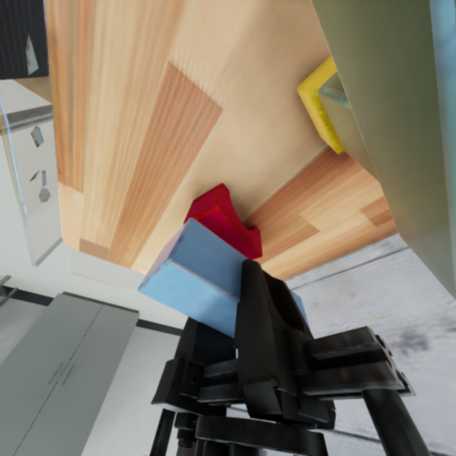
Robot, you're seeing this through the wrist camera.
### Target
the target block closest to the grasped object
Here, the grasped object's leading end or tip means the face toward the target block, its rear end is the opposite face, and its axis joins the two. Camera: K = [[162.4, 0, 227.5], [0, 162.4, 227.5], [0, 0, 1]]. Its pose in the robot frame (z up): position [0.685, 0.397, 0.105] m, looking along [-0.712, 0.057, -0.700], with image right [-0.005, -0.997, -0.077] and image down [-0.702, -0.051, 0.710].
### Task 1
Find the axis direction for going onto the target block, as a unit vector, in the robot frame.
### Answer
[0.00, 0.00, -1.00]
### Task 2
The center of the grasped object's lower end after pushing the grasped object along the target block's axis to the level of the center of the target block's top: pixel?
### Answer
(238,242)
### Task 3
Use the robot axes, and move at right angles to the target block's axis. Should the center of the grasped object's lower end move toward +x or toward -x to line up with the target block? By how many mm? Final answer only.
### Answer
0 mm
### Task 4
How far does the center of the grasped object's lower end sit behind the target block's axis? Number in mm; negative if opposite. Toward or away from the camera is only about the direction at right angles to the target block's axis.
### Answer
-1
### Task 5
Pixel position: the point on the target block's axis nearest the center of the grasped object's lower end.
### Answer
(222,272)
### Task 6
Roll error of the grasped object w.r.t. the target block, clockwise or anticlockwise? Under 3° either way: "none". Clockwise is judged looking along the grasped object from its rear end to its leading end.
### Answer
Anticlockwise
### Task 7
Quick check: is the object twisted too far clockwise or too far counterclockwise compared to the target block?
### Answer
counterclockwise
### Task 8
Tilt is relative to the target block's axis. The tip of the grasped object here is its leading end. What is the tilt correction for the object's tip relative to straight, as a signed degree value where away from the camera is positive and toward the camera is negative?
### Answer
-10°
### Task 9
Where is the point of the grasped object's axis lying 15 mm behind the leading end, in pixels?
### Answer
(236,295)
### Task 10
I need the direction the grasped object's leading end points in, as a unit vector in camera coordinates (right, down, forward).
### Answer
[0.10, -0.58, 0.81]
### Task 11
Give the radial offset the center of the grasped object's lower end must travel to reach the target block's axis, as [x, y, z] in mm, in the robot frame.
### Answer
[-0.5, 9.3, 0.0]
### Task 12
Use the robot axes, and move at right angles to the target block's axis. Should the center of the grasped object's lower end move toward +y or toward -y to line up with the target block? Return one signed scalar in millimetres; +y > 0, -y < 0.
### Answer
9
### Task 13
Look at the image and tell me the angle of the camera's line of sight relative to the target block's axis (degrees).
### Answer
51
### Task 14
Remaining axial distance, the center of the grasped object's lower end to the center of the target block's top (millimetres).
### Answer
24 mm
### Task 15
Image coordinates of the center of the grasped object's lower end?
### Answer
(237,273)
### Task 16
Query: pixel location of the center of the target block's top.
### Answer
(225,242)
